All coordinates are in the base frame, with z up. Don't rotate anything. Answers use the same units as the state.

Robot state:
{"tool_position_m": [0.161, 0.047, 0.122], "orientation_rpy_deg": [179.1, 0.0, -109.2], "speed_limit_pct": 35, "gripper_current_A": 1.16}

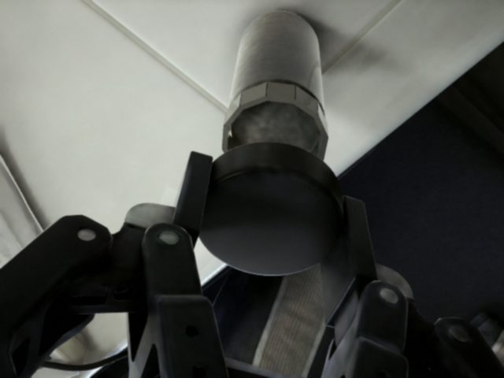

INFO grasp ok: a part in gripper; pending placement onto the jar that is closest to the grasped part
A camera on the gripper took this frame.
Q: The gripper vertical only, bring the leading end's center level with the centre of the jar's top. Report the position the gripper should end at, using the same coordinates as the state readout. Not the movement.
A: [0.161, 0.047, 0.086]
